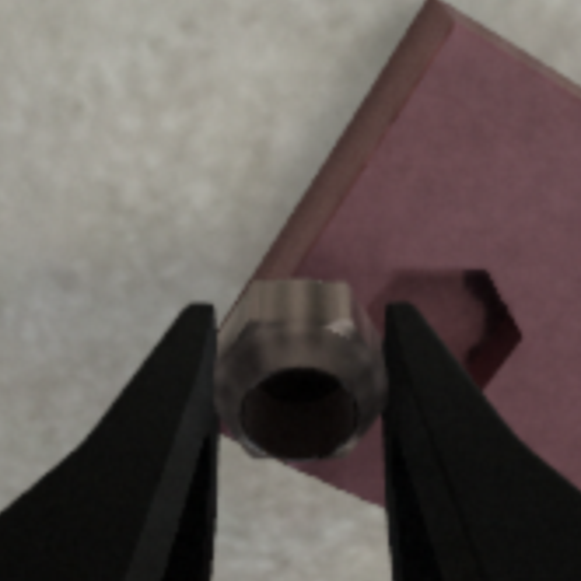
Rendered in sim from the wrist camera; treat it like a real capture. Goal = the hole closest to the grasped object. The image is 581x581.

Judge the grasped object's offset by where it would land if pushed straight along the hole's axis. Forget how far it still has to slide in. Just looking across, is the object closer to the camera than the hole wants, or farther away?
closer

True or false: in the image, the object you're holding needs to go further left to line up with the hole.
False
